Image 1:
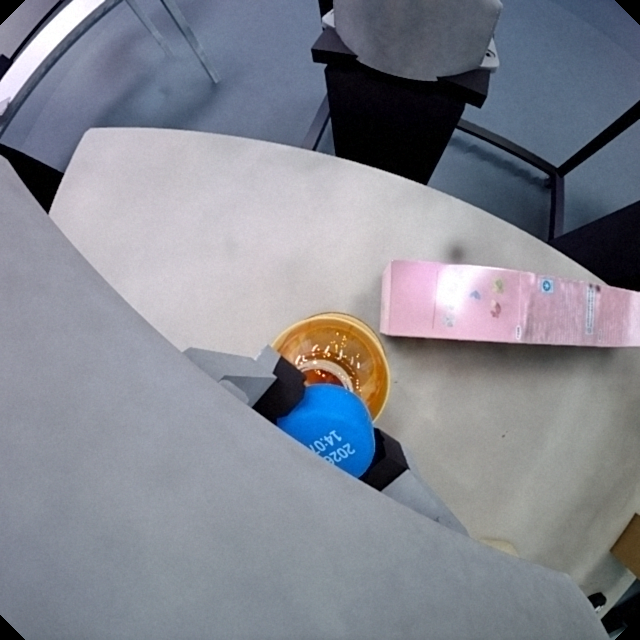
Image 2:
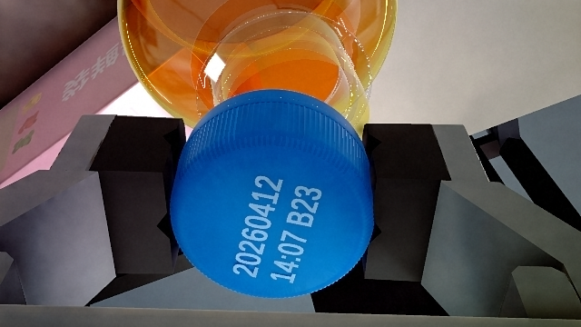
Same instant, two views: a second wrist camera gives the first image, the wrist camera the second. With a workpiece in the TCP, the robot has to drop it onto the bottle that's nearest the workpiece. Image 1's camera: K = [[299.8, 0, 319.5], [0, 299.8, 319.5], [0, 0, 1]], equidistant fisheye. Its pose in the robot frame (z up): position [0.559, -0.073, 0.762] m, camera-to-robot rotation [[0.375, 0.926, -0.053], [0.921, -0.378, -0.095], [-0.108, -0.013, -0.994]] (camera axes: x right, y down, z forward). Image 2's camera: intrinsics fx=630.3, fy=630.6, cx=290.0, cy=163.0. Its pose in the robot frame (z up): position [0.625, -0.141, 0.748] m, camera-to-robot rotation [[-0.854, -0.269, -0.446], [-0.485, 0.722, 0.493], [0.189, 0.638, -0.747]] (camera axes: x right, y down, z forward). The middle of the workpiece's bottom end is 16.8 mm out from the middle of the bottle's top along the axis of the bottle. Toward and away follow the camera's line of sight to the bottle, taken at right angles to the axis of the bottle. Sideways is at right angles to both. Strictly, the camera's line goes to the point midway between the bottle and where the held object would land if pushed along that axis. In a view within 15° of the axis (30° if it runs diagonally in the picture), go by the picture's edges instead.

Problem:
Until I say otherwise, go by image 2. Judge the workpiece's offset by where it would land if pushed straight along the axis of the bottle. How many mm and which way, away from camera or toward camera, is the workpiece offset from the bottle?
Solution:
1 mm toward the camera.

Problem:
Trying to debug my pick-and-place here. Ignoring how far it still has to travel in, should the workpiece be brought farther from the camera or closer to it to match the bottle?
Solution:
Farther

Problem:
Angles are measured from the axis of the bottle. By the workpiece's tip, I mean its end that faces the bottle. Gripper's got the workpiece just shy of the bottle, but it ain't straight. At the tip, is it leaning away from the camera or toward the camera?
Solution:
Away

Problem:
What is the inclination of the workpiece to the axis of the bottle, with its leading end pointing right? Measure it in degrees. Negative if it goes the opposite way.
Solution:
10
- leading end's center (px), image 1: (323, 425)
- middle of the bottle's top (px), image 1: (316, 399)
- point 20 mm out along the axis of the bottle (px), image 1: (307, 416)
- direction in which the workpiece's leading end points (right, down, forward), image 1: [0.04, -0.24, 0.97]
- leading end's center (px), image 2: (275, 171)
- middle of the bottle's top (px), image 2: (289, 105)
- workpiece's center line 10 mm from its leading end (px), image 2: (272, 209)
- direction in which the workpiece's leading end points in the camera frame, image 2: [0.02, -0.52, 0.85]
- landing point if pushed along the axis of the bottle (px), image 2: (258, 107)
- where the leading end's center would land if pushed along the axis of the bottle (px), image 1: (328, 409)

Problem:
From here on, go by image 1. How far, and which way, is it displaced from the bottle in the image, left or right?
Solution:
5 mm right

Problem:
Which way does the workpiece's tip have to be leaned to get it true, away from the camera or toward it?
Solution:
Away
